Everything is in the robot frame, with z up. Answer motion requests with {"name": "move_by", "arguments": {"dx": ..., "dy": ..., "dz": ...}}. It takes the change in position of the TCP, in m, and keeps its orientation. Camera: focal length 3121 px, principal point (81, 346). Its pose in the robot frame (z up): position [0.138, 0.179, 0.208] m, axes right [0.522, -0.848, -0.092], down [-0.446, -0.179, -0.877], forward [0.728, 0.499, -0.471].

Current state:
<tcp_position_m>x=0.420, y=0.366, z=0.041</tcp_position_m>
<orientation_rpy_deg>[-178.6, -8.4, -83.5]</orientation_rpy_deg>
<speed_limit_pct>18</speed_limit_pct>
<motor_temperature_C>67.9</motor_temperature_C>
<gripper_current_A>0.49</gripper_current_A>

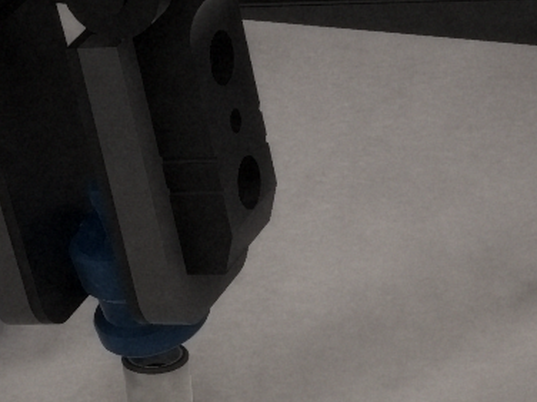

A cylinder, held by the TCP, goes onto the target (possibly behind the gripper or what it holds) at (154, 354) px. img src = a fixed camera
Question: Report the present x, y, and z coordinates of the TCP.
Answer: x=0.420, y=0.366, z=0.041
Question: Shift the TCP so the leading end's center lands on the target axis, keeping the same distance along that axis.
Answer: {"name": "move_by", "arguments": {"dx": -0.002, "dy": -0.001, "dz": 0.000}}
